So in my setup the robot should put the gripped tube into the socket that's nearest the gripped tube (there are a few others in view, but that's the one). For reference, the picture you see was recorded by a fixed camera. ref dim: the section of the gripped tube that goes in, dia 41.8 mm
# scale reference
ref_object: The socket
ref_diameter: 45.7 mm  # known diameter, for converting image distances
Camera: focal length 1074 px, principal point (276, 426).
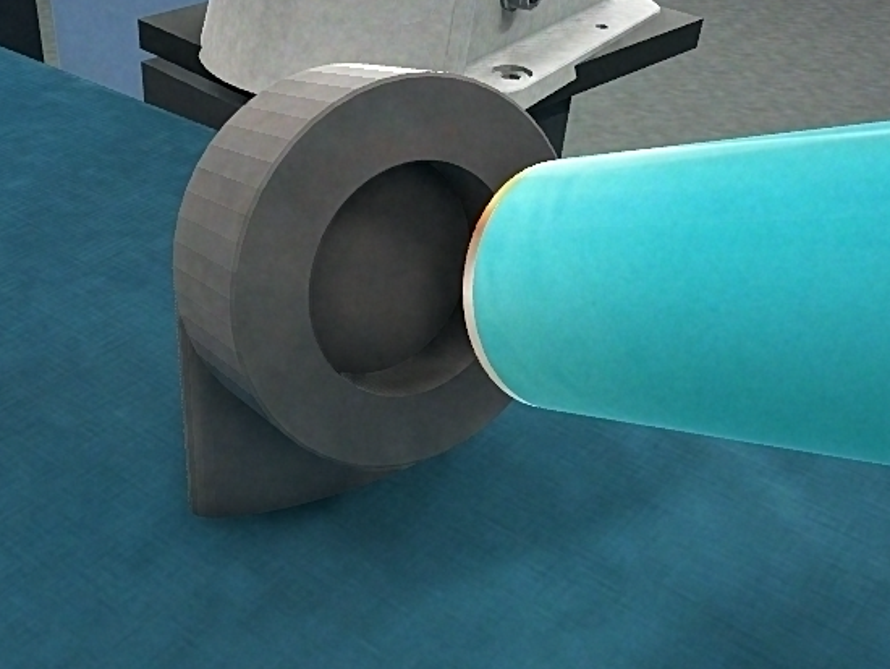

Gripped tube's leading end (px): (556, 286)
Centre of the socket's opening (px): (415, 282)
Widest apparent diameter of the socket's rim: 244 px
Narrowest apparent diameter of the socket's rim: 197 px
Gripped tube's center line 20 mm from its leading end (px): (649, 288)
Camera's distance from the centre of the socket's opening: 20.8 cm
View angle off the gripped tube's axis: 44 deg
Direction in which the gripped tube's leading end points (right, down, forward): [-0.49, -0.13, 0.86]
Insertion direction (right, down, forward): [-0.42, -0.33, 0.84]
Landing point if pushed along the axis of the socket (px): (461, 252)

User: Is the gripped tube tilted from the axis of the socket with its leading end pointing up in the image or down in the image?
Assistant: Down

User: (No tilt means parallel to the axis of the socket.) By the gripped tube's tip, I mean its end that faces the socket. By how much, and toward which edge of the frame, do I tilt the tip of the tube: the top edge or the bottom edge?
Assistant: 12° toward the top edge

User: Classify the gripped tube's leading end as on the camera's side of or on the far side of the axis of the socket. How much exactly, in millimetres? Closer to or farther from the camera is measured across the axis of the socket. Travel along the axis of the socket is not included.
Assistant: 7.5 mm to the far side

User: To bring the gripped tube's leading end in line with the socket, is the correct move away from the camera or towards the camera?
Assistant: Towards
